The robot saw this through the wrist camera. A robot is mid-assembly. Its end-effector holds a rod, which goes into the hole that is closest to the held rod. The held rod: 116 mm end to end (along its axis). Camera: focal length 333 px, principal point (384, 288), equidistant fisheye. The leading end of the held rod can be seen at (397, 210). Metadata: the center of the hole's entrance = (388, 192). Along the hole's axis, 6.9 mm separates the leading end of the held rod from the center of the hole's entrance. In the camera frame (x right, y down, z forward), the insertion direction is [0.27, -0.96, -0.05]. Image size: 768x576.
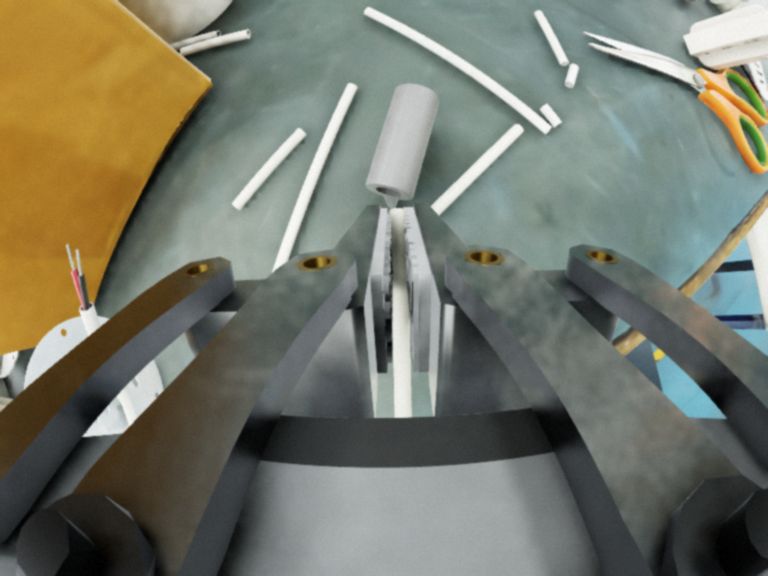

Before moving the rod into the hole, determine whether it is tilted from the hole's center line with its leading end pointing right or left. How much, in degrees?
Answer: Left, 16°
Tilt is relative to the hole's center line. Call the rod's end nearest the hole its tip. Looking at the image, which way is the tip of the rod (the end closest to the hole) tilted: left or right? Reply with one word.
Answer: left
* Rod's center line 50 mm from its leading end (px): (402, 365)
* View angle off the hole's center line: 77°
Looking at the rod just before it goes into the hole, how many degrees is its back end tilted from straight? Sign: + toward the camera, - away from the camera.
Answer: +10°
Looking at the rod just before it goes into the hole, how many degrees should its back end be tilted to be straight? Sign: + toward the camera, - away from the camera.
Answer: -10°
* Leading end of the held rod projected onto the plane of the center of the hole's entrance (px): (402, 191)
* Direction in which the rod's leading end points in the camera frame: [-0.03, -0.99, 0.11]
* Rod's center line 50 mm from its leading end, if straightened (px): (357, 355)
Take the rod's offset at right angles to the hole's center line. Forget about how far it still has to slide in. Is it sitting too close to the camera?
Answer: Yes
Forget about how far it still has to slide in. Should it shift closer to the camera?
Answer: No
